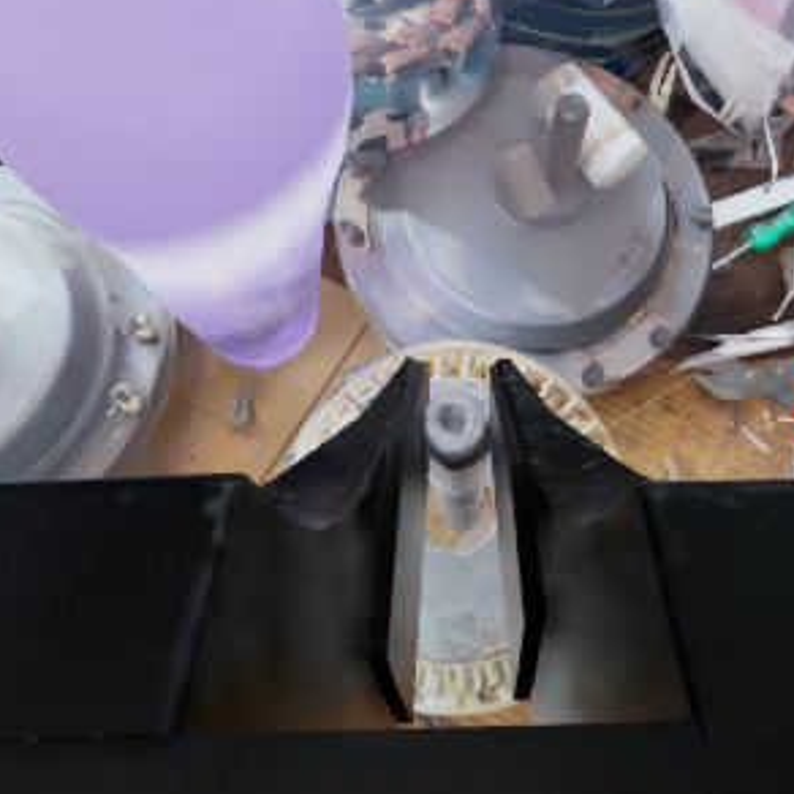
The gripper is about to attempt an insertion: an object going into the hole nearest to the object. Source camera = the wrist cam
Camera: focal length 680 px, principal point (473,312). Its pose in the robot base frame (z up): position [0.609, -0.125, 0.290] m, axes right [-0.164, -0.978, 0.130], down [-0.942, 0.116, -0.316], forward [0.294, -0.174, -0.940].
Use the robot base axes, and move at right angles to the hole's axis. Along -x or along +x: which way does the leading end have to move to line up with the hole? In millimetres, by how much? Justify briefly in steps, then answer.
Move right ≈ 0.0 mm, along [-0.17, -0.99, 0.00]
Move down in the image ≈ 0.3 mm, along [-0.99, 0.17, 0.00]
x: 0.0 × -0.17 + 0.3 × -0.99 = -0.3 mm
Answer: 0.3 mm -x
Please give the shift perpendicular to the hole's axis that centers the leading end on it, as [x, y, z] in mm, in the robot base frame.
[-0.3, 0.1, 0.0]
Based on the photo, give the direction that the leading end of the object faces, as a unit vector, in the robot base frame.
[-0.13, -0.10, -0.99]
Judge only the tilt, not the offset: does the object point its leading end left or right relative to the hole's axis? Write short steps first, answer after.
Leading end at (461,510)
50 mm back along its center line: (459,483)
If it were straight, that would be at (481,503)
The difference has a component of 22.0 px left
At about 3.54 px/mm, that's 22.0 / 3.54 = 6.2 mm
Its rear end leans asin(6.2 / 50) = 7° that way, so its leading end points right
Answer: Right
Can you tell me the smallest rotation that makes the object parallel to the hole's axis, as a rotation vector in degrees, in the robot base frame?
[6, -7, 0]
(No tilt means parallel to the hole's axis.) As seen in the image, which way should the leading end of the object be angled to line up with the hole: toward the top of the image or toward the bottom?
top
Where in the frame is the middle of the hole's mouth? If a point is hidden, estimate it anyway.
(459,512)
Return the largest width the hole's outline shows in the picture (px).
81
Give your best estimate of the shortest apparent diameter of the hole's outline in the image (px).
76
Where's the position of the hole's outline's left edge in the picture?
(421,512)
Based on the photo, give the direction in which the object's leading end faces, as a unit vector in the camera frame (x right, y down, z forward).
[0.00, 0.42, 0.91]
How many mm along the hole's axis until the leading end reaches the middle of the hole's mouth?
Hard to tell when looking along the axis: about 0 to 22 mm. A side view would help.
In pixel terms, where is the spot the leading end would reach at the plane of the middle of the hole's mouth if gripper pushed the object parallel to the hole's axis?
(460,511)
